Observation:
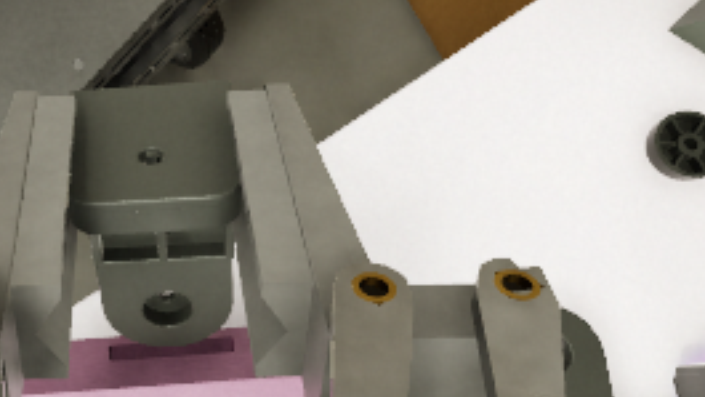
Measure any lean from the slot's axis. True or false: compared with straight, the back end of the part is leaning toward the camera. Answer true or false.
true
